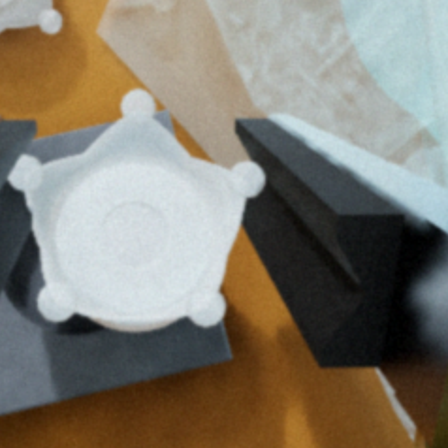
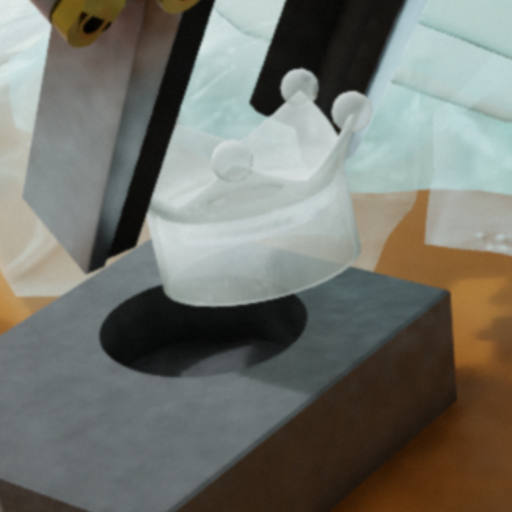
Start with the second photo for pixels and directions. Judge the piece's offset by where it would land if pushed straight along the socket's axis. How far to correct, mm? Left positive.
12 mm
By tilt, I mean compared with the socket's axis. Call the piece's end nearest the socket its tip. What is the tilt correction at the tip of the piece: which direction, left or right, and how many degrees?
Left, 6°
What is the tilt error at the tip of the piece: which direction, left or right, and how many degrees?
Right, 6°
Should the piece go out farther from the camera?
No
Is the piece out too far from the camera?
Yes
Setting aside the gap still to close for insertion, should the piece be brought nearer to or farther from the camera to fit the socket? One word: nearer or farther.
nearer
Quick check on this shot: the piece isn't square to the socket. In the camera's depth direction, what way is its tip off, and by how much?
Toward the camera, 9°
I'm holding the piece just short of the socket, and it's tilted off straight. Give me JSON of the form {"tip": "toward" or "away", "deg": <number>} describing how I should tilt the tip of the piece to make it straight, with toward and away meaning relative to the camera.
{"tip": "away", "deg": 9}
